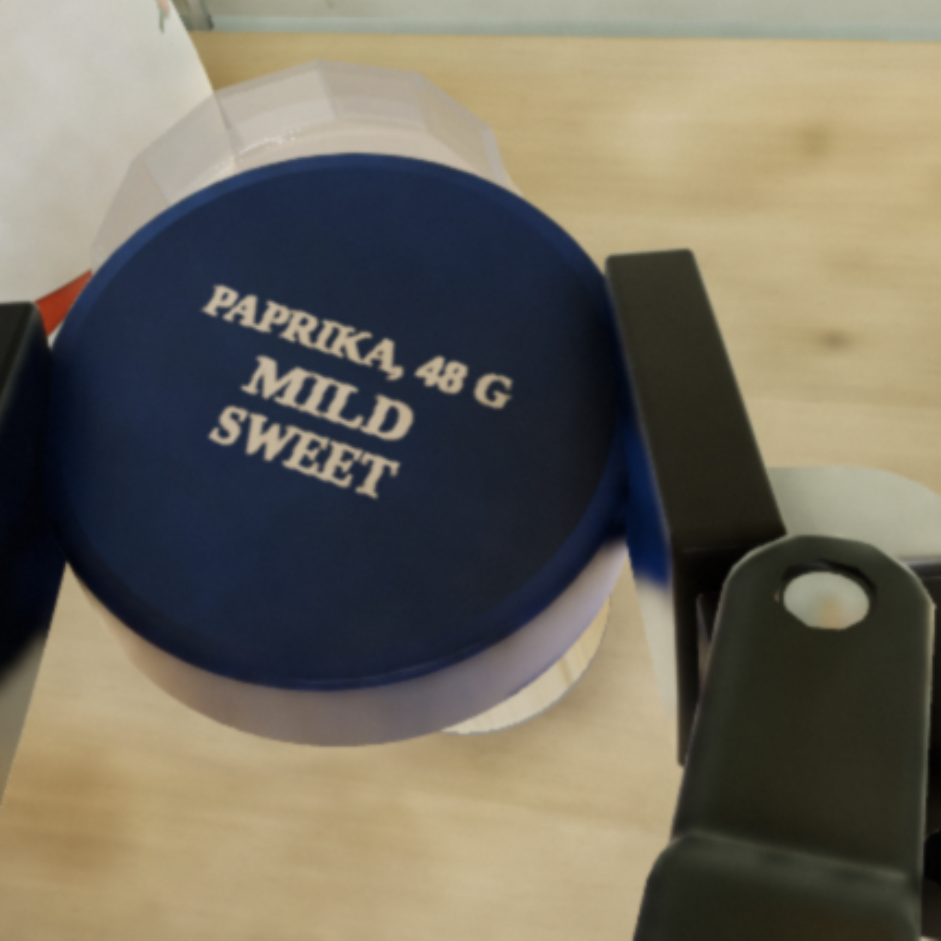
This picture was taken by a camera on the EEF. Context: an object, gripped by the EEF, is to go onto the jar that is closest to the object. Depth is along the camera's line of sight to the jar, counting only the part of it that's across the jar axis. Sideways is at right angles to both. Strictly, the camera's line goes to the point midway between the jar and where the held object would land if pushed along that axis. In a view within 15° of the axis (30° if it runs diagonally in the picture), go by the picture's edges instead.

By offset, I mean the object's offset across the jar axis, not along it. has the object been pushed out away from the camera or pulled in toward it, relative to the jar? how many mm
pulled in toward the camera, 28 mm

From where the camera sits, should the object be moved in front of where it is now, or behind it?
behind

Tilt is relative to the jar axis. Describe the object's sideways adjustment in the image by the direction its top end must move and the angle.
Left, 7°

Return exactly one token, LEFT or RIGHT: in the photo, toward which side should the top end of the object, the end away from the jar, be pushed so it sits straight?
LEFT

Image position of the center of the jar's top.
(298, 232)

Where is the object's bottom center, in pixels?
(350, 462)

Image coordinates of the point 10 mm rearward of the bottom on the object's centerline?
(336, 407)

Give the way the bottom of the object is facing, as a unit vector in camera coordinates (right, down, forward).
[0.09, 0.57, 0.82]

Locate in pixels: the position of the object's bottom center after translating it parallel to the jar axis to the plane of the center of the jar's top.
(362, 484)

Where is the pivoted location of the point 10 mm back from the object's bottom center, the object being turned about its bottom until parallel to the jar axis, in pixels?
(320, 410)

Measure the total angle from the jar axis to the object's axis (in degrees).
8°
